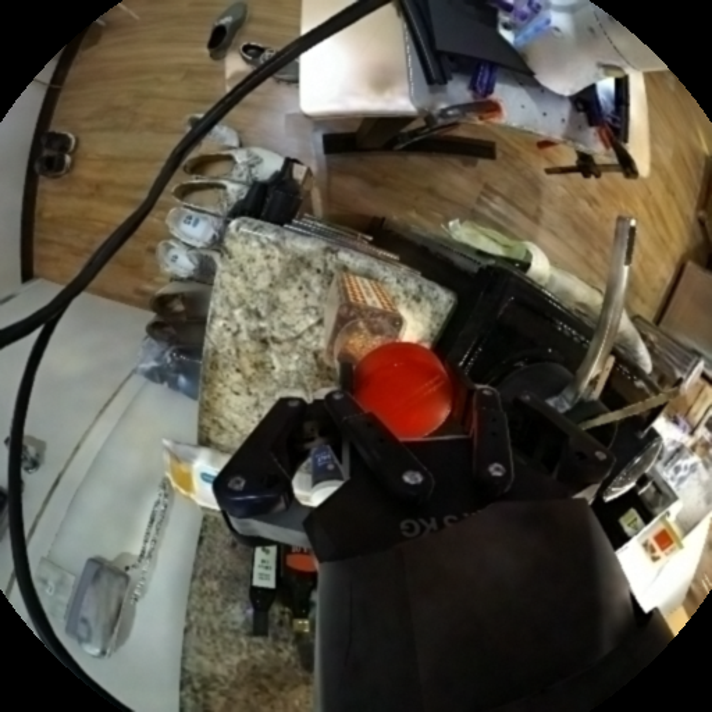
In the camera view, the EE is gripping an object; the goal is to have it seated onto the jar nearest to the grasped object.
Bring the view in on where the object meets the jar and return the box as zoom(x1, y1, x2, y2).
zoom(270, 280, 440, 450)
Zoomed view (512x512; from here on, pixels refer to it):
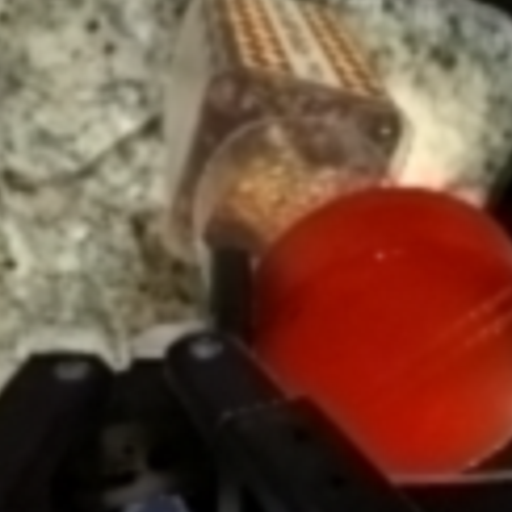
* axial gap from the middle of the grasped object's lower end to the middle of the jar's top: 37 mm
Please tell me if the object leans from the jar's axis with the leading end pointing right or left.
right
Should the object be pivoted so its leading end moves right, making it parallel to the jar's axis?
no
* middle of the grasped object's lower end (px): (386, 316)
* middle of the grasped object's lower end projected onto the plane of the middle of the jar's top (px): (350, 223)
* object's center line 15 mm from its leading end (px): (399, 360)
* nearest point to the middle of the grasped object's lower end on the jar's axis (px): (337, 349)
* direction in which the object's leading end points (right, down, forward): [-0.04, -0.45, 0.89]
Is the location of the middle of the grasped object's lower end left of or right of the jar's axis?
right
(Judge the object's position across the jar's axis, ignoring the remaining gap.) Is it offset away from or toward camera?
Toward
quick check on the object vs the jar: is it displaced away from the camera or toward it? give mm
toward the camera, 4 mm
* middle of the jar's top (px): (308, 253)
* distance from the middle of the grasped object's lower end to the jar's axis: 12 mm
